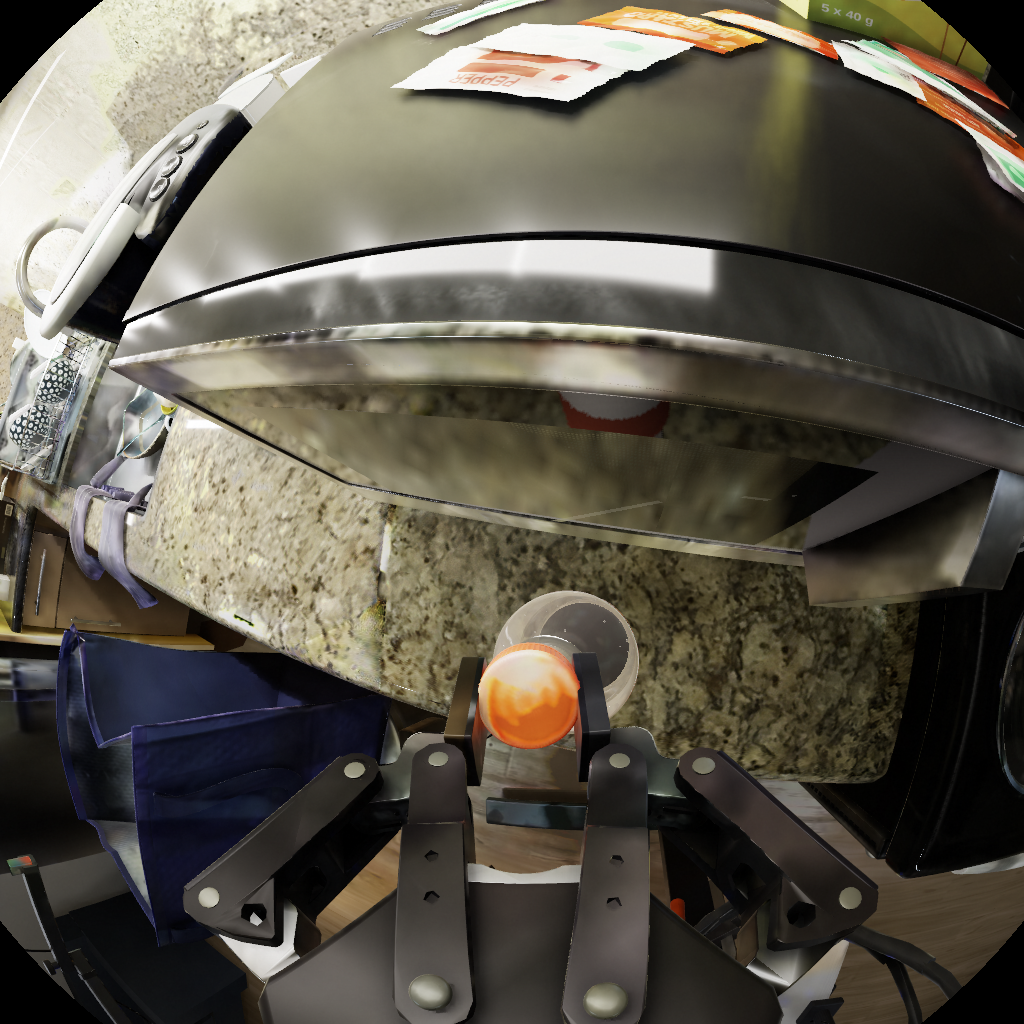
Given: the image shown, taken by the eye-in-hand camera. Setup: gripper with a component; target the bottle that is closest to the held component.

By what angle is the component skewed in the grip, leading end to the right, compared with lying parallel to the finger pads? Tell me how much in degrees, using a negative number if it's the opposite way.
-1
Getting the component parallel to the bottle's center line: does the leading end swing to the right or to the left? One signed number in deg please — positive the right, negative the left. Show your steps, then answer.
Leading end at [530, 689]
10 mm back along its center line: [529, 696]
If it were straight, that would be at [522, 695]
The difference has a component of 6.8 px to the right
At about 3.45 px/mm, that's 6.8 / 3.45 = 2.0 mm
Its back end leans asin(2.0 / 10) = 12° that way, so its leading end points to the left
Answer: 12
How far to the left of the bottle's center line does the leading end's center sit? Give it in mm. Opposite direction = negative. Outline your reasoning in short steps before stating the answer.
Leading end at [530, 689], bottle at [545, 679]
Gap along the axis ≈ 27.7 mm
Pushed straight on, it lands at [545, 677]
Its miss has a component of 0.3 px to the right
Scale that way ≈ 2.71 px/mm
Offset = 0.3 / 2.71 = 0.1 mm
Answer: -0.1
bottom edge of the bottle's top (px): [545, 722]
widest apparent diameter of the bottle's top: 89 px
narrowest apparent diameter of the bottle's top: 86 px
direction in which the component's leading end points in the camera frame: [0.05, 0.20, 0.98]
